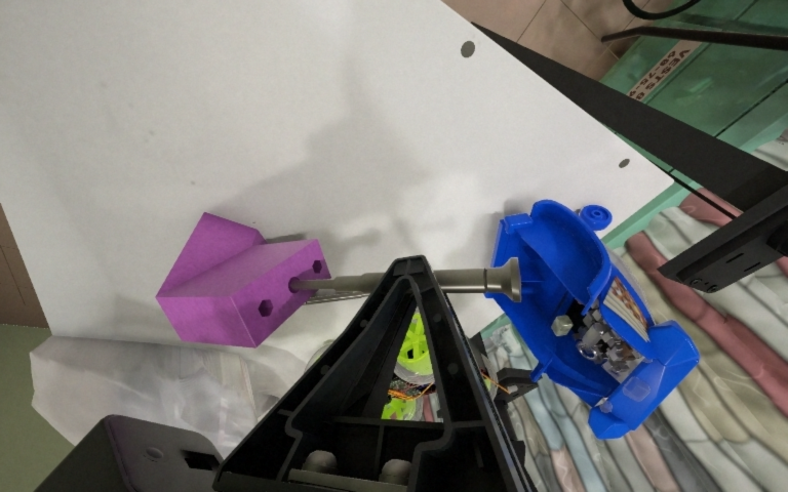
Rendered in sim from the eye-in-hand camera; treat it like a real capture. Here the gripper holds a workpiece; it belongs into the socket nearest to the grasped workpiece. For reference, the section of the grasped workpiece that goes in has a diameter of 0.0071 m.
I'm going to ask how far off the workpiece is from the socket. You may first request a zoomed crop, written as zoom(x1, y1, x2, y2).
zoom(240, 230, 350, 340)
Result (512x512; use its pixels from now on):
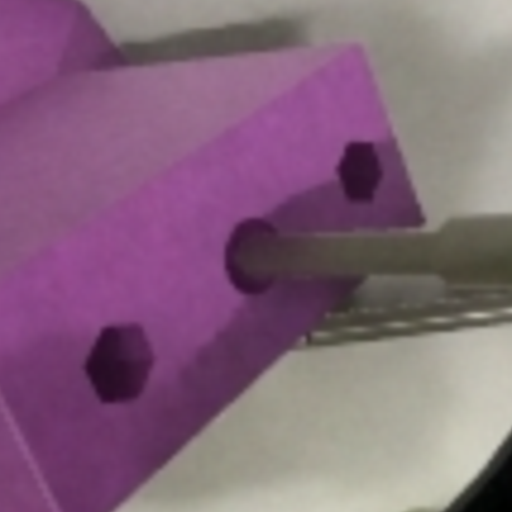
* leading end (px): (232, 256)
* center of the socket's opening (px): (254, 256)
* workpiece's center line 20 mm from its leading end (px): (382, 253)
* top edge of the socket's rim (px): (254, 216)
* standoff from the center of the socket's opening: 1.8 mm
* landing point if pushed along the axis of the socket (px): (220, 257)
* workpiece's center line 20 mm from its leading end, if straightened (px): (383, 252)
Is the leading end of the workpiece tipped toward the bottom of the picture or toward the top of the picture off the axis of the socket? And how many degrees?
0°
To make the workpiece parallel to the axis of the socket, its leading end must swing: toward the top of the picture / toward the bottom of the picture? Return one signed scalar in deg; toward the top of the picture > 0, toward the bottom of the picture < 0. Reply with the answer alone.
0
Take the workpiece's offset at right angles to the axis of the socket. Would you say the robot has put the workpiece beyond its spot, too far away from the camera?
No
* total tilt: 1°
